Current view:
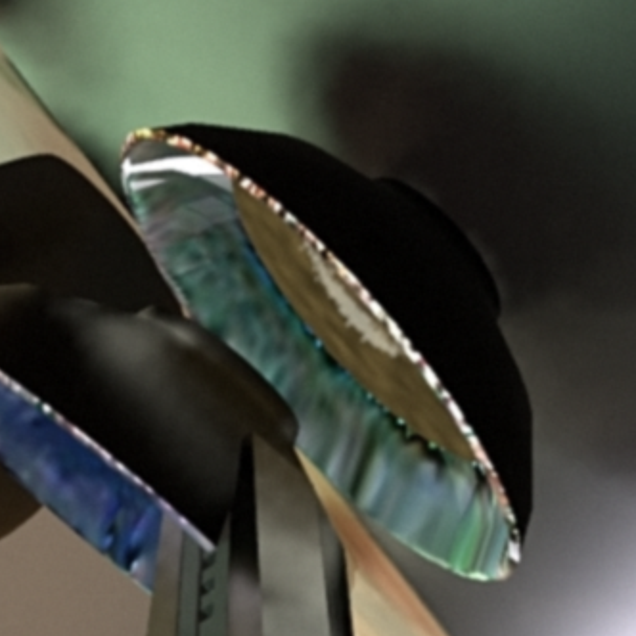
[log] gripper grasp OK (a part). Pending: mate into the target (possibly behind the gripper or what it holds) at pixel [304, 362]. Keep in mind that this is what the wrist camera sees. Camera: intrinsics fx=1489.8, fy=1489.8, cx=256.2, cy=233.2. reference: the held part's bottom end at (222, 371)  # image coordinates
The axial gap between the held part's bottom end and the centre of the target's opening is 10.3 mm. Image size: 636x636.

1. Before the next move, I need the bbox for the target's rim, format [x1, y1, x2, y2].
[128, 144, 504, 571]
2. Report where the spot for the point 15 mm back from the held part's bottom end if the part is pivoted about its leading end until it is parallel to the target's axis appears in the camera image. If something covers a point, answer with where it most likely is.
(144, 437)
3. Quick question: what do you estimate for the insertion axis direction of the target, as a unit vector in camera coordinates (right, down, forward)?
[0.74, -0.61, 0.29]
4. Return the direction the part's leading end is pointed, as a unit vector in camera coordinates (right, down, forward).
[0.61, -0.72, 0.32]
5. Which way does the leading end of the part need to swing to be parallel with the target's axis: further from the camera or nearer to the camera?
Nearer
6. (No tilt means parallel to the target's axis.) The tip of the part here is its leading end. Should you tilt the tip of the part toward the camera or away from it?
toward
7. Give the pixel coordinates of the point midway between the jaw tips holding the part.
(239, 493)
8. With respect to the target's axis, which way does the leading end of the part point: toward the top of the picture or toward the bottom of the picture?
Up
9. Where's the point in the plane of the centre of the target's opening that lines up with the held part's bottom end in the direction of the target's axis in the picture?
(273, 328)
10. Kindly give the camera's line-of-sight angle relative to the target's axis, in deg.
75
